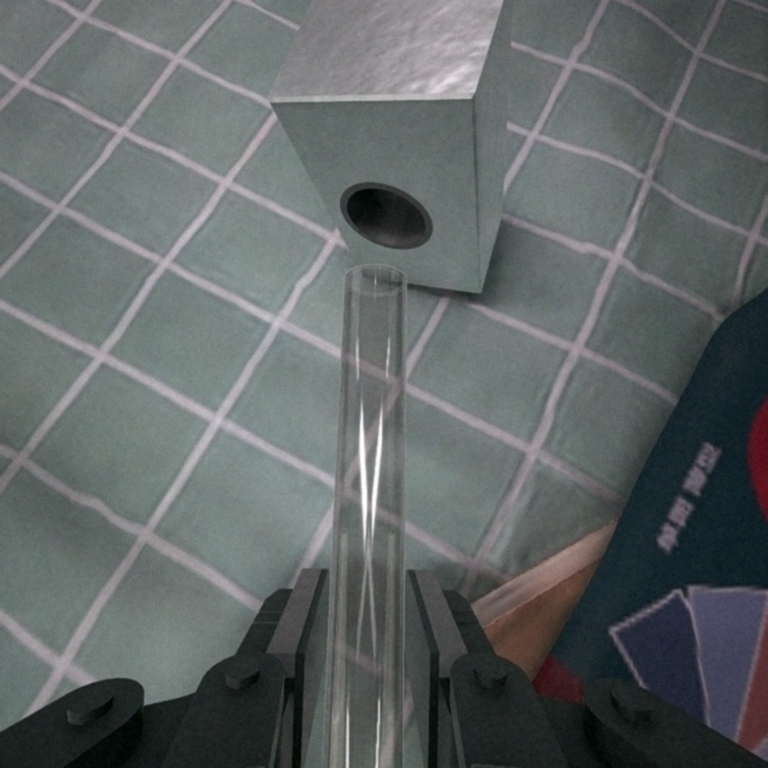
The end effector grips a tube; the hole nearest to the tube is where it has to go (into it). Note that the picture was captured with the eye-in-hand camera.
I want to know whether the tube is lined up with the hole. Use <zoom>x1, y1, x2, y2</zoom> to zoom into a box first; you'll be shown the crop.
<zoom>190, 150, 600, 560</zoom>
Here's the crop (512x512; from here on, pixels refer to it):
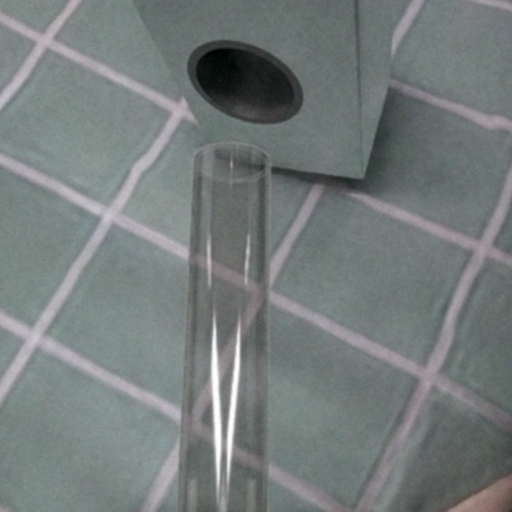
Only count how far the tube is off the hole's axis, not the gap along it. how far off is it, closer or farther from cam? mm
farther, 12.6 mm
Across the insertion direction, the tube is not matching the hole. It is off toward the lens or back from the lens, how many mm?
Back from the lens, 12.6 mm.
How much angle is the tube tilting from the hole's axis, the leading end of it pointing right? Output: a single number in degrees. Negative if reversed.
-16
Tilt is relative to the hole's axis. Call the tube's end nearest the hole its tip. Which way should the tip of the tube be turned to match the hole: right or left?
Right
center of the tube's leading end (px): [231, 161]
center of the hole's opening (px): [244, 86]
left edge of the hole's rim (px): [195, 67]
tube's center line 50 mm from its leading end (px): [226, 369]
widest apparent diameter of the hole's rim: 104 px
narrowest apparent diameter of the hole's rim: 63 px
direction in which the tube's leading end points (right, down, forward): [0.02, -0.97, 0.22]
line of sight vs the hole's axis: 56 degrees
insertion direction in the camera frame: [0.29, -0.93, 0.22]
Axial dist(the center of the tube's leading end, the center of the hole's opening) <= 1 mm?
no
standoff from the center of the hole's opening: 1.18 cm
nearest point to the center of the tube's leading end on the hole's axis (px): [228, 132]
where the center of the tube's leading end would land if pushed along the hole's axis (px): [245, 120]
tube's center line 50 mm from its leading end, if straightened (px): [164, 359]
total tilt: 16 degrees
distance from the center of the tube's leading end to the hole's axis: 1.29 cm
